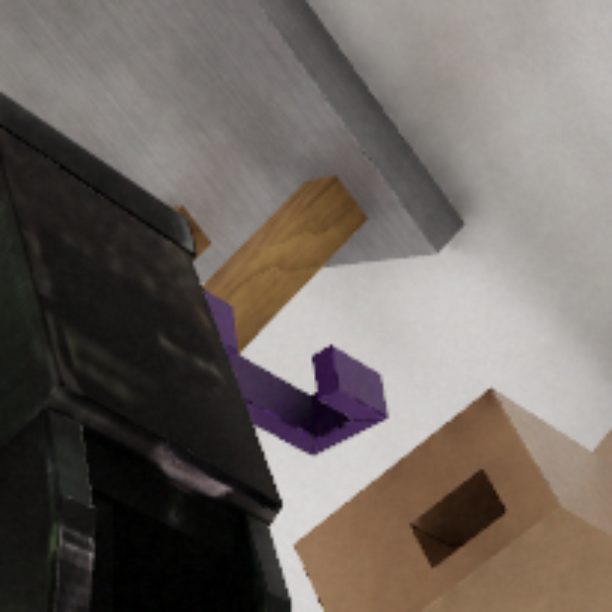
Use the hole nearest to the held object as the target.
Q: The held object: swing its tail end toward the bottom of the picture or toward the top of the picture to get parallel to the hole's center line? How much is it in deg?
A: 0°
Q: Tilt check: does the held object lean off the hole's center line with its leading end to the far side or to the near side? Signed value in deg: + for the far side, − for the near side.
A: -4
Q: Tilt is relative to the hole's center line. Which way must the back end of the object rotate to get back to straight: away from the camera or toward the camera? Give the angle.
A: Toward the camera, 4°
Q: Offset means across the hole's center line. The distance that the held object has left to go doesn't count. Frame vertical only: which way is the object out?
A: Toward the top
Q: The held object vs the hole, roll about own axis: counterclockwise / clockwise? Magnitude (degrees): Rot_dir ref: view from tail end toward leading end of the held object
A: Clockwise, 15°
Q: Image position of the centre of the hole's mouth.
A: (457, 518)
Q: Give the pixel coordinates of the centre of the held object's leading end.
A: (347, 416)
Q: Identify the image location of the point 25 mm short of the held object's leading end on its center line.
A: (239, 355)
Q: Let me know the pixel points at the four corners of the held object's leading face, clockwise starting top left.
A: (306, 413), (382, 373), (390, 419), (313, 458)
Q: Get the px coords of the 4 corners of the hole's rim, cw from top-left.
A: (409, 524), (482, 467), (507, 511), (432, 569)
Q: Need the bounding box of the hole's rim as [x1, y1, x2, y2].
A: [409, 467, 507, 569]
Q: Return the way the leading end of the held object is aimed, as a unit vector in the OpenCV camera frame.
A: [0.67, 0.39, 0.63]
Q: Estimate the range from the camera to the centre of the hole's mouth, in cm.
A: 29.8 cm
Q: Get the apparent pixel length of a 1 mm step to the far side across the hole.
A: 5.1
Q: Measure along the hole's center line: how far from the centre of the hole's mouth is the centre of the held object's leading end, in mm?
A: 34.9 mm
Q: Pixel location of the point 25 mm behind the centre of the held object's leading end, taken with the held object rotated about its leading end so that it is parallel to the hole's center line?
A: (247, 360)
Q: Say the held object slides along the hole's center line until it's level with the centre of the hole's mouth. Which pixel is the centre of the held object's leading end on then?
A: (467, 483)
